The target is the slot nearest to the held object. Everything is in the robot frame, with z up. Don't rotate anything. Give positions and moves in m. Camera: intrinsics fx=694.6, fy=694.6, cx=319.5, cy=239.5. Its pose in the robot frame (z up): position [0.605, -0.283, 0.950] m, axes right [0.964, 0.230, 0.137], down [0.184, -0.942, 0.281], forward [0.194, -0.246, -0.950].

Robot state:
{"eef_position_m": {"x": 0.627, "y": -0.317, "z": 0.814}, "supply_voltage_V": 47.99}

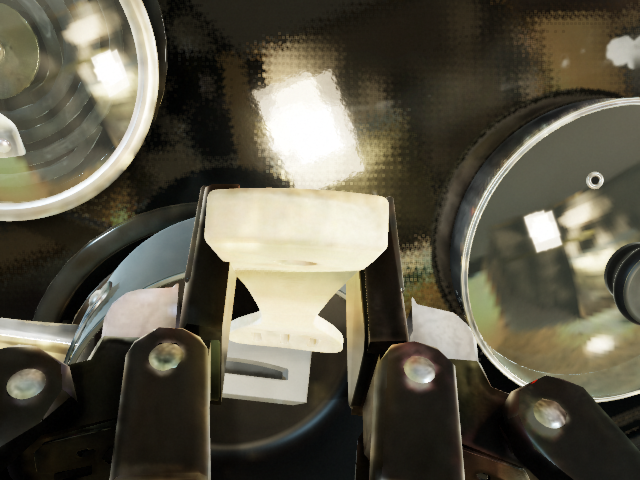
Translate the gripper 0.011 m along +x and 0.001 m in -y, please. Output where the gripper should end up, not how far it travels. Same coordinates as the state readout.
{"x": 0.638, "y": -0.318, "z": 0.814}

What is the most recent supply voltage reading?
47.99 V

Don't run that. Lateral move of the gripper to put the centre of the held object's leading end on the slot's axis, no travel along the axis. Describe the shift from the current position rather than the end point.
{"x": -0.022, "y": -0.014, "z": 0.008}
